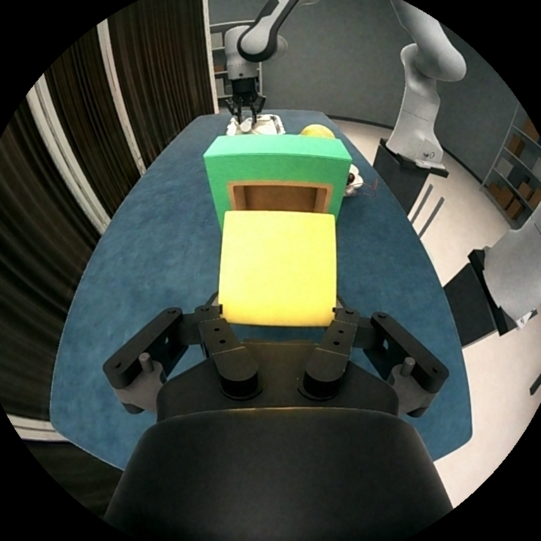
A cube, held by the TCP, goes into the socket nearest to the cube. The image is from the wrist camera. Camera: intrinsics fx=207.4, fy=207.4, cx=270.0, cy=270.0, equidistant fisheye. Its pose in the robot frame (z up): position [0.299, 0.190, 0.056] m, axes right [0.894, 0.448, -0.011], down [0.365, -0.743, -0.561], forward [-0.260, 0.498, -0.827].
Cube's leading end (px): (278,230)
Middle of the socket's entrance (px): (279,221)
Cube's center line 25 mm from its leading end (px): (277,261)
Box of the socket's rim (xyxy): [232, 185, 327, 249]
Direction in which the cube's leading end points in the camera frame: [0.03, -0.99, 0.16]
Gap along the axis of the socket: 16.1 mm
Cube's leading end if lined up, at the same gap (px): (278,234)
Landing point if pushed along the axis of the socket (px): (279,216)

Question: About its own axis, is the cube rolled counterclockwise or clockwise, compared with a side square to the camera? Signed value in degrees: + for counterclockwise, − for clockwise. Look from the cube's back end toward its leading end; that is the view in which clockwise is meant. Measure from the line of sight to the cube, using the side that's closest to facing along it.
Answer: -1

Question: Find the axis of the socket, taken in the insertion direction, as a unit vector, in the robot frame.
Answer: [-0.40, 0.92, 0.00]

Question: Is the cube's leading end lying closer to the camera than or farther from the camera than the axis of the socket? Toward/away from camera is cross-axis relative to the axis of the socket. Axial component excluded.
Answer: Closer

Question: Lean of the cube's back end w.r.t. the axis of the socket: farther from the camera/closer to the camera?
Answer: Farther

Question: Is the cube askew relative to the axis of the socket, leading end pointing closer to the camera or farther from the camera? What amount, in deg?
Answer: 25° closer

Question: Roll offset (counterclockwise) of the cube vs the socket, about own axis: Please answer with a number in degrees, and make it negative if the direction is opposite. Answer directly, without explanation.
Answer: -1

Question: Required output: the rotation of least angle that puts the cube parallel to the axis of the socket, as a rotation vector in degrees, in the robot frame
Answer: [-23, -10, -1]
